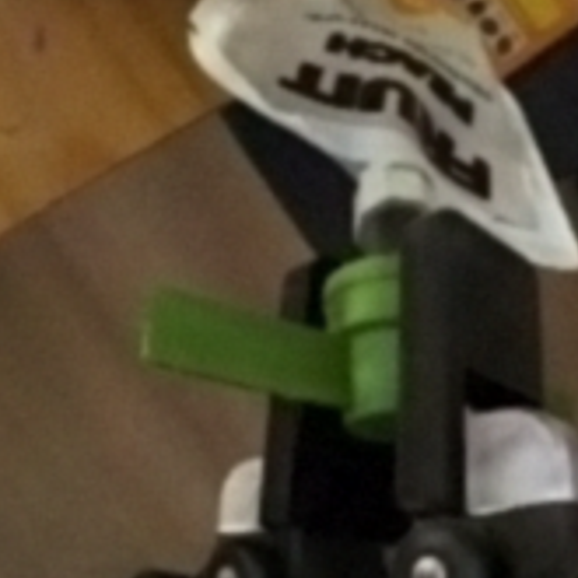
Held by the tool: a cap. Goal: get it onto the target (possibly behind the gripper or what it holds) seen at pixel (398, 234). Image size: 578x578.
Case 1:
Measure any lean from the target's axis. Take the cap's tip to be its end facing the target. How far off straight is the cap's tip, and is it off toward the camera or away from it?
25°, toward the camera
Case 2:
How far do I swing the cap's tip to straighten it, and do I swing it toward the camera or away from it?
25°, away from the camera
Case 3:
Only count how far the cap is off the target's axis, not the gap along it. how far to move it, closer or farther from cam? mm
closer, 2.5 mm
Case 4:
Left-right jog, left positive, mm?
-1.7 mm
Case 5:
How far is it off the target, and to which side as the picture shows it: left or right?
1.7 mm to the left
